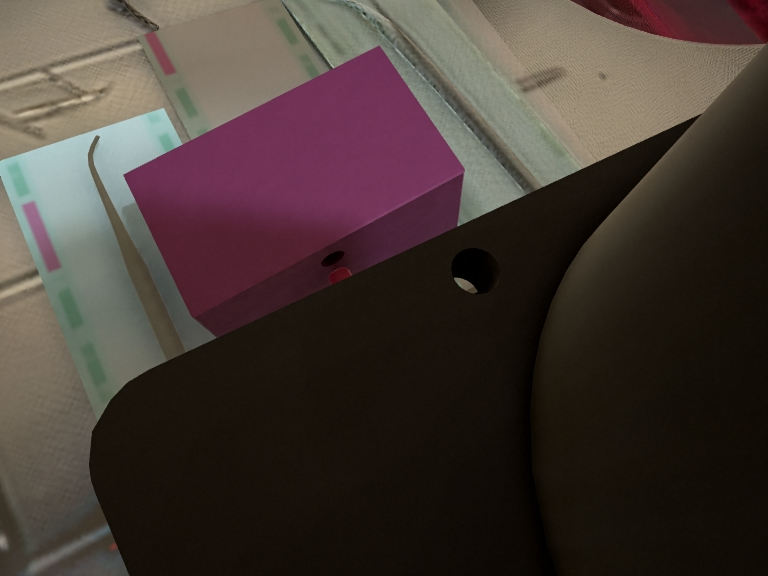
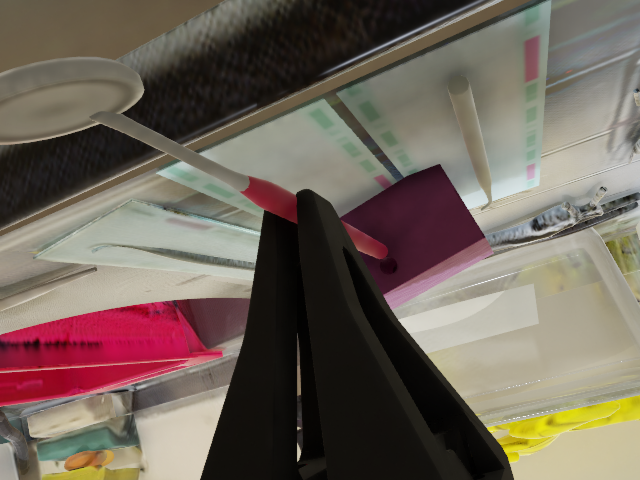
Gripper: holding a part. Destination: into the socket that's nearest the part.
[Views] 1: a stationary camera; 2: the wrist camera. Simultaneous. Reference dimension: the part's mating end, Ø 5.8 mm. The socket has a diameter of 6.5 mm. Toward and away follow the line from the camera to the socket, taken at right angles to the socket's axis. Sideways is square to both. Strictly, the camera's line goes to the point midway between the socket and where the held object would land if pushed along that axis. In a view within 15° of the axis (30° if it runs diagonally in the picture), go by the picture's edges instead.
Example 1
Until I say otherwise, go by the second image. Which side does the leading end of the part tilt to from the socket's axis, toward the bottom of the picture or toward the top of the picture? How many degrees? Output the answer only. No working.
0°

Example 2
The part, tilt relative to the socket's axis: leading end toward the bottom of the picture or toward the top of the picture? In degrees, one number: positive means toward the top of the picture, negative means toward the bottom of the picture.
0

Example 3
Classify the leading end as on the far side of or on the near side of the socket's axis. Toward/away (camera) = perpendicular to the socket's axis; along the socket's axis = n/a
far side

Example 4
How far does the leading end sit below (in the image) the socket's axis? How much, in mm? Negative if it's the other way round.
-3.3

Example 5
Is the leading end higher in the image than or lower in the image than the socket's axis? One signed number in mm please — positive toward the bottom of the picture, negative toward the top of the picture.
-3.3

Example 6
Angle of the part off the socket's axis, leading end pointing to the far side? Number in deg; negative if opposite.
-1
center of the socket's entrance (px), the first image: [332, 258]
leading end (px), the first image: [337, 272]
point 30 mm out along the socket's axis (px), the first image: [395, 367]
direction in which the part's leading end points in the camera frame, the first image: [-0.50, -0.81, 0.29]
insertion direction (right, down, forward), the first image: [-0.49, -0.82, 0.30]
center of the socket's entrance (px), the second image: [388, 265]
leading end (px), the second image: [381, 251]
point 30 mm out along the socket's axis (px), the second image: [364, 254]
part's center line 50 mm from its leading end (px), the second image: [330, 227]
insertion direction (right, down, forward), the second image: [0.36, 0.15, 0.92]
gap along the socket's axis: 1.6 mm
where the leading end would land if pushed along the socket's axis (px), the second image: [382, 252]
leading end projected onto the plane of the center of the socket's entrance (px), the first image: [334, 267]
